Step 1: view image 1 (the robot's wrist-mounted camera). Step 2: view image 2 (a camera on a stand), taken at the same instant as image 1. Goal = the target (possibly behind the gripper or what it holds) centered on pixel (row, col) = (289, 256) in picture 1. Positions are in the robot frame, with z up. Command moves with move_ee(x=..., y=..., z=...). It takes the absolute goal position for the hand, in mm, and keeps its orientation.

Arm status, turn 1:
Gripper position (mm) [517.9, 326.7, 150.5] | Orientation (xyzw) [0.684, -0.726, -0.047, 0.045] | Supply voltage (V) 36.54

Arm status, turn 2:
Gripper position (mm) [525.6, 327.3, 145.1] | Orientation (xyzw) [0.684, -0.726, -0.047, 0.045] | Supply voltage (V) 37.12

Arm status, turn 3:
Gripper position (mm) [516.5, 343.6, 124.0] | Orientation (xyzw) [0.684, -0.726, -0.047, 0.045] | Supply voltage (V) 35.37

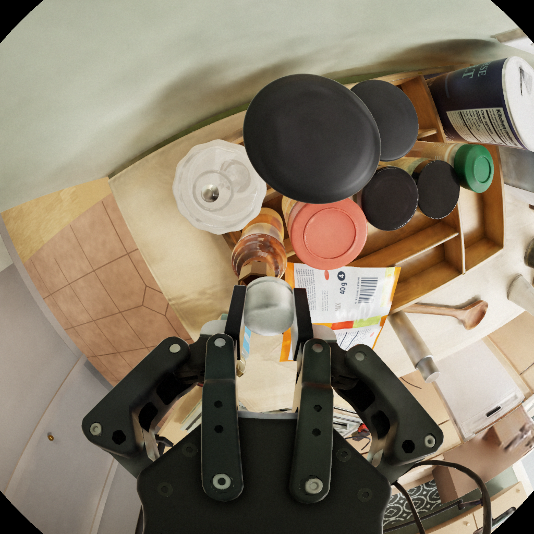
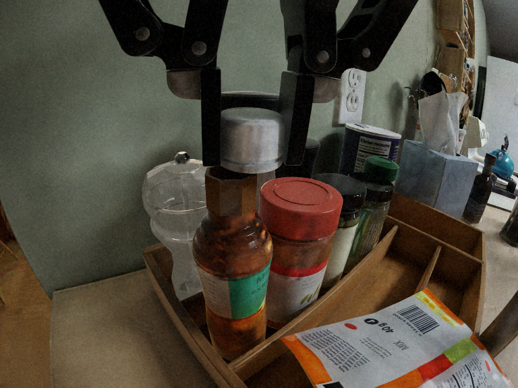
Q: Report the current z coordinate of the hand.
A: 124.0

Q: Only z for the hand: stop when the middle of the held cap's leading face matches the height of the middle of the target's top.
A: move_ee(x=516.5, y=343.6, z=118.0)

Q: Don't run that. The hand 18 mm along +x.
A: move_ee(x=534.5, y=343.6, z=124.0)
